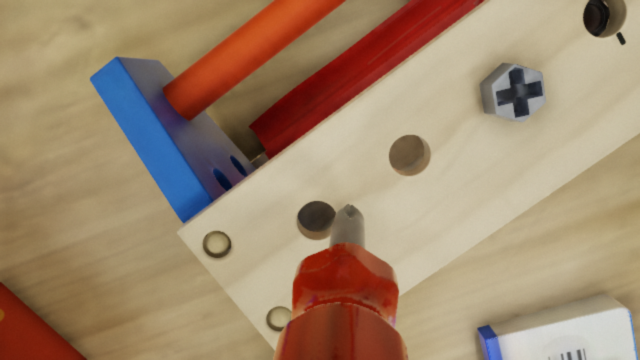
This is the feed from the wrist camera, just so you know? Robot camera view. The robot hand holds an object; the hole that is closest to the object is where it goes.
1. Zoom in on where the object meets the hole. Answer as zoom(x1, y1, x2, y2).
zoom(250, 80, 440, 270)
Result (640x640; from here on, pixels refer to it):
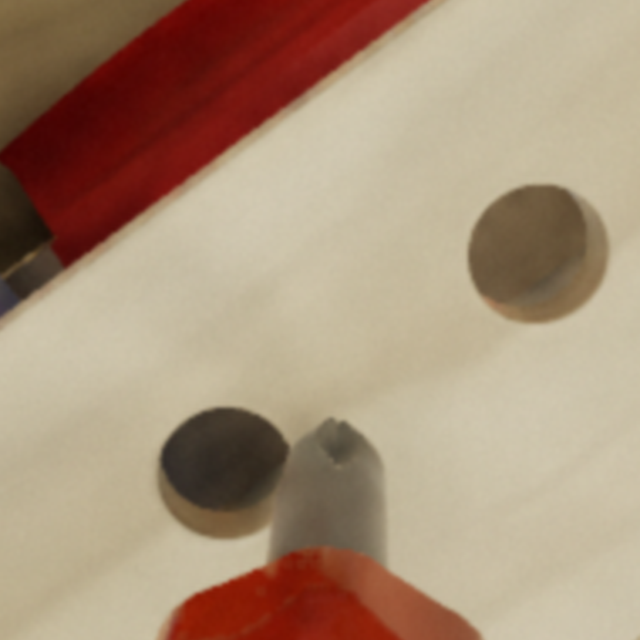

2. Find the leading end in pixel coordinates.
(334, 436)

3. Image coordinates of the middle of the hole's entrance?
(226, 474)

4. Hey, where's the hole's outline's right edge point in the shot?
(294, 461)

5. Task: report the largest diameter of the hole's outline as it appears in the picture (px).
137 px

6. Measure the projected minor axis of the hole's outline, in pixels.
130 px

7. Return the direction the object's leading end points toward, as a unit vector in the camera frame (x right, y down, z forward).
[0.08, -0.30, 0.95]

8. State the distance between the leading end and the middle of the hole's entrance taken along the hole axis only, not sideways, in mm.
8.9 mm

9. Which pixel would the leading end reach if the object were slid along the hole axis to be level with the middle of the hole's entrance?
(327, 413)

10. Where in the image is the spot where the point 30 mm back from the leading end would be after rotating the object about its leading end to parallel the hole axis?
(365, 535)

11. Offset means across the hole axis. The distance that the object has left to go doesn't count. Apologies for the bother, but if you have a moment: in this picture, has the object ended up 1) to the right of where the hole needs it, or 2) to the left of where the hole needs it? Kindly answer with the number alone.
1

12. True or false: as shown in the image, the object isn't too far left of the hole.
True

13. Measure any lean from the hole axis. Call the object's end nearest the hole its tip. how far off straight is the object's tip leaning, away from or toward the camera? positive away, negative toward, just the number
-4°

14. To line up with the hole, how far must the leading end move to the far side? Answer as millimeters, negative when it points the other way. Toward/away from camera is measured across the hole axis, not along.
4.6

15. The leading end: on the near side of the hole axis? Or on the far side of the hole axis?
Near side

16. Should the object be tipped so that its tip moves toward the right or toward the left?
Its tip should move toward the left.

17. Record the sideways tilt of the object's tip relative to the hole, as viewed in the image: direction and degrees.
Right, 7°
